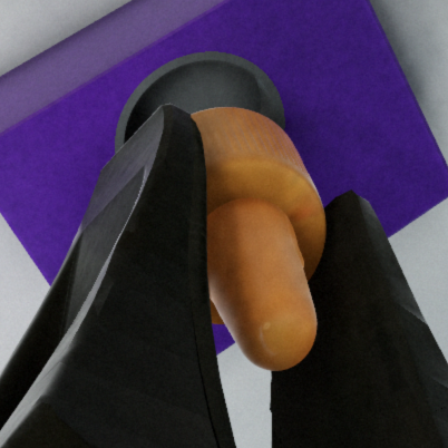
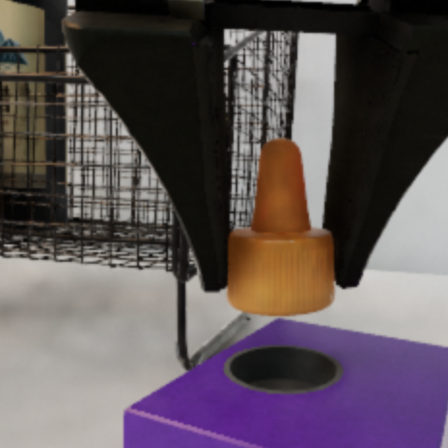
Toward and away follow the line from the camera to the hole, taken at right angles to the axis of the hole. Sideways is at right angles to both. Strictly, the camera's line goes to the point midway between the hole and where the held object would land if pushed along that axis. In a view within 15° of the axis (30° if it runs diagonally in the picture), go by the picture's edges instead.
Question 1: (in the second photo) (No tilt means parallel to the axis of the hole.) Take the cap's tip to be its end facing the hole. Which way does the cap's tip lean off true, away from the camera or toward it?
Away

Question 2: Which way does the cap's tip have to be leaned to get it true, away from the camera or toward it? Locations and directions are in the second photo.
Toward

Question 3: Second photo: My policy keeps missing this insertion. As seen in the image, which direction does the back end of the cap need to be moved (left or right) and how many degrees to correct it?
Right, 3 degrees

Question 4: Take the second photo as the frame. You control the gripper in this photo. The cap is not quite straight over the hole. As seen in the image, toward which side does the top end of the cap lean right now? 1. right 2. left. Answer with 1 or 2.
2

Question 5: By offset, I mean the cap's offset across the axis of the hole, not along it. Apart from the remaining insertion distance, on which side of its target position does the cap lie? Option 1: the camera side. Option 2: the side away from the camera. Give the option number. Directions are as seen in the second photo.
1

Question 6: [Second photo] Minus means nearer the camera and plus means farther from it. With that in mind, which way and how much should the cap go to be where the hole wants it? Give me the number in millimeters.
+1.7 mm

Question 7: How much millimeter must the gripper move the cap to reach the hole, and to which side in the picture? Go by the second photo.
1.6 mm to the right
